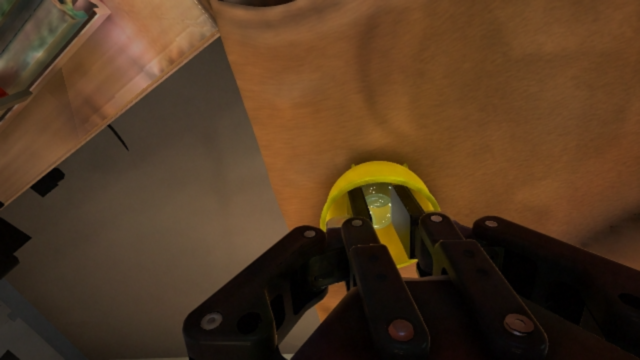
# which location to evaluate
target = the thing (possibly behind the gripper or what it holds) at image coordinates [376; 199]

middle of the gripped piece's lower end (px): [374, 209]
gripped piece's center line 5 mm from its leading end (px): [376, 213]
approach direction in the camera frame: [0.08, -0.53, 0.84]
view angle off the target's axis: 36°
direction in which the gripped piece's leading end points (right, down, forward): [-0.03, -0.36, 0.93]
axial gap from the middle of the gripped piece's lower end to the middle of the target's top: 5.6 mm
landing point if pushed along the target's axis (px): [374, 203]
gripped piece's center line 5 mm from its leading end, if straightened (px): [375, 215]
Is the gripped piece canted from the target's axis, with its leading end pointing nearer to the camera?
no
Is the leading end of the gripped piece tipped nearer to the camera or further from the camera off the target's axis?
further
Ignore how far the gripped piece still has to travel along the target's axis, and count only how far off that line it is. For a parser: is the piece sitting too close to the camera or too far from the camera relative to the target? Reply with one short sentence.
It is too far from the camera.
